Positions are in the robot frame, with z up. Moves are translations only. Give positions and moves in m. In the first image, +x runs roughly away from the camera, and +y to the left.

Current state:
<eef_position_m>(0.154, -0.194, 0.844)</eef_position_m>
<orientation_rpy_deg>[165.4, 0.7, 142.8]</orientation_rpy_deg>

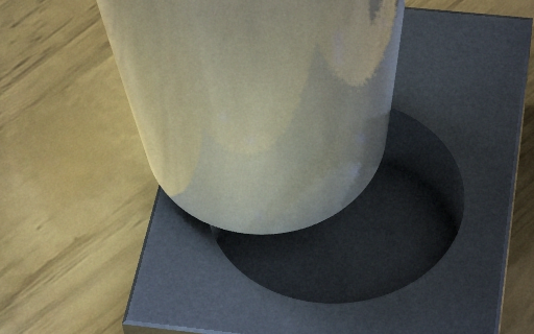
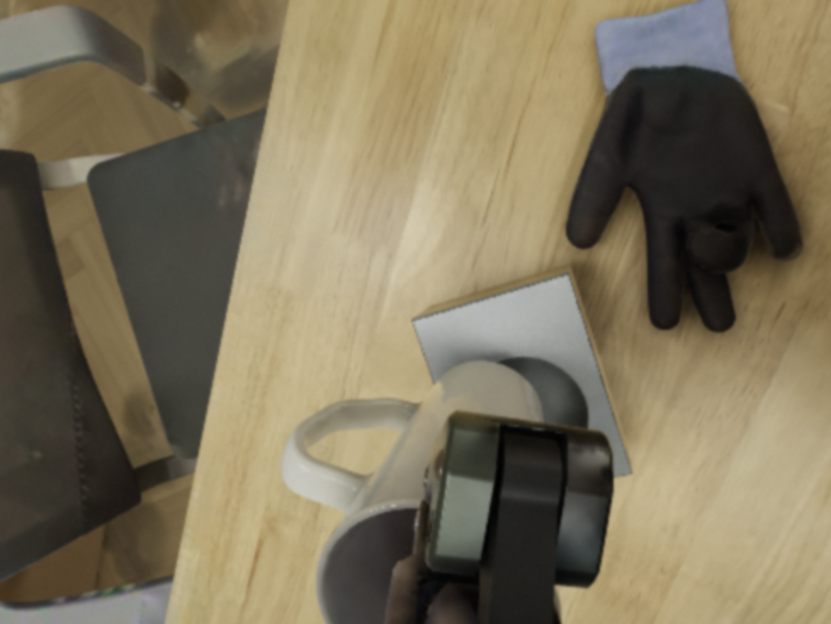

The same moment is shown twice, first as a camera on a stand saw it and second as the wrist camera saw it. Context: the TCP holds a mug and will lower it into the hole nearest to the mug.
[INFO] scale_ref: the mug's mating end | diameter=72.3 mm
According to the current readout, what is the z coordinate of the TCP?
0.844 m

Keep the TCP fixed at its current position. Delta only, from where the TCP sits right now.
(0.000, 0.000, 0.000)

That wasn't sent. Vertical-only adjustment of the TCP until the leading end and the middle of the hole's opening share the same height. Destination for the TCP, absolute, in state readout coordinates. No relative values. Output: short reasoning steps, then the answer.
Now at (0.154, -0.194, 0.844)
Move by (0.000, 0.000, -0.011)
x: 0.154 + 0.000 = 0.154
y: -0.194 + 0.000 = -0.194
z: 0.844 - 0.011 = 0.833
=> (0.154, -0.194, 0.833)
